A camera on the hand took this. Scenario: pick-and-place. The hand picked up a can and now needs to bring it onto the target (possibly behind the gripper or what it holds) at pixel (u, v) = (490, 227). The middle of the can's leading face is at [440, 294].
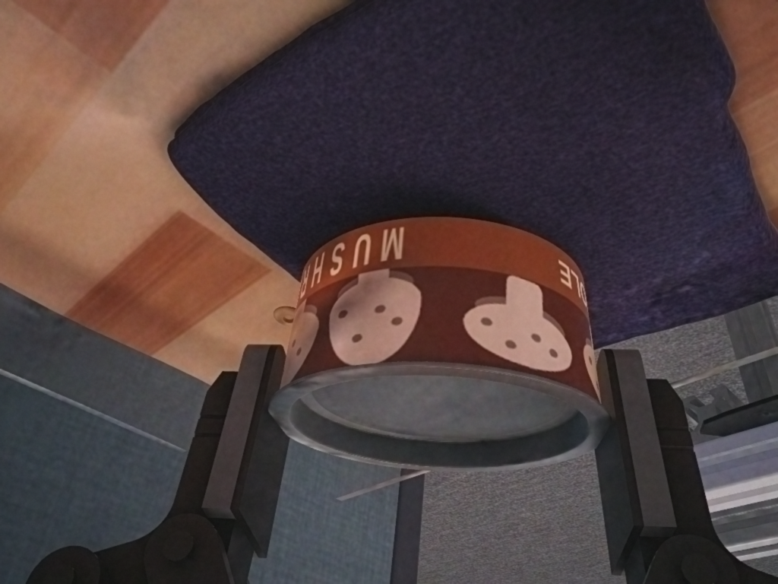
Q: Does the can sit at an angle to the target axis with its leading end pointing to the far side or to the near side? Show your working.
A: If it were straight, the can would be seen about 50° from end-on
It's seen about 62° from end-on
Its back end leans 62 - 50 = 12° to the far side, so its leading end points to the near side
Answer: Near side
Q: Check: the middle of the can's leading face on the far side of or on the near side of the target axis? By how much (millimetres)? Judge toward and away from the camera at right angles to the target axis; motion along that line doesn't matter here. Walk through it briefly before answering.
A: Leading end at [440, 294], target at [490, 227]
Gap along the axis ≈ 8.7 mm
Pushed straight on, it lands at [441, 265]
Its miss has a component of 38.3 px to the far side
Scale that way ≈ 3.14 px/mm
Offset = 38.3 / 3.14 = 12.2 mm
Answer: Far side, 12.2 mm
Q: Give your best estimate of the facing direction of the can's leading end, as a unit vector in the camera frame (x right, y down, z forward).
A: [0.07, -0.88, 0.47]
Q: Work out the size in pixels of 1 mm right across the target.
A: 4.7
